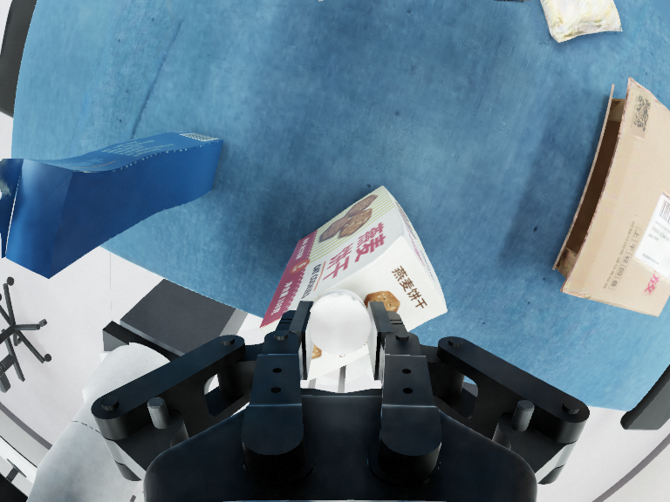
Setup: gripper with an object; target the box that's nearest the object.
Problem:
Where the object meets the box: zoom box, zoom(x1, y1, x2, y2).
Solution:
zoom(260, 200, 480, 420)
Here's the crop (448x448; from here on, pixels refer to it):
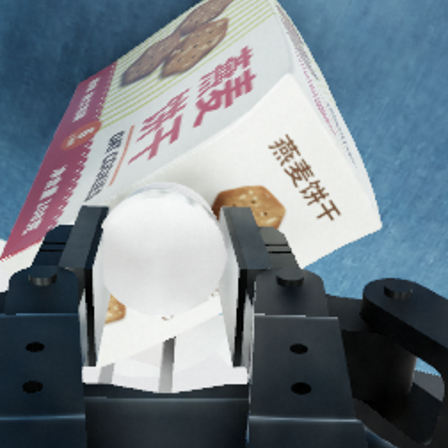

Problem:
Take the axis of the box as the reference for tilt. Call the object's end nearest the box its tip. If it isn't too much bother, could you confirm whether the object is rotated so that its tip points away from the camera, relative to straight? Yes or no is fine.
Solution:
Yes

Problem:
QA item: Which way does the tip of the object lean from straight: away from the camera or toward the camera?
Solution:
The tip leans 19° away from the camera.

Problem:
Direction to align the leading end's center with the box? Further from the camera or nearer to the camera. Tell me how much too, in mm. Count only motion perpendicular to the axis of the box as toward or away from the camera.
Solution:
further, 21 mm

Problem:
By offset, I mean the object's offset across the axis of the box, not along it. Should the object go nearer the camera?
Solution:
No

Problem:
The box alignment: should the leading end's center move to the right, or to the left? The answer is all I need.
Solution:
left
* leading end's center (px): (164, 232)
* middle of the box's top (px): (144, 276)
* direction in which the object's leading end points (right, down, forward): [0.06, -0.05, 1.00]
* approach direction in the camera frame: [0.07, -0.38, 0.92]
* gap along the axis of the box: 8 mm
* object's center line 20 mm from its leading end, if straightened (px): (159, 282)
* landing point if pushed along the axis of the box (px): (166, 214)
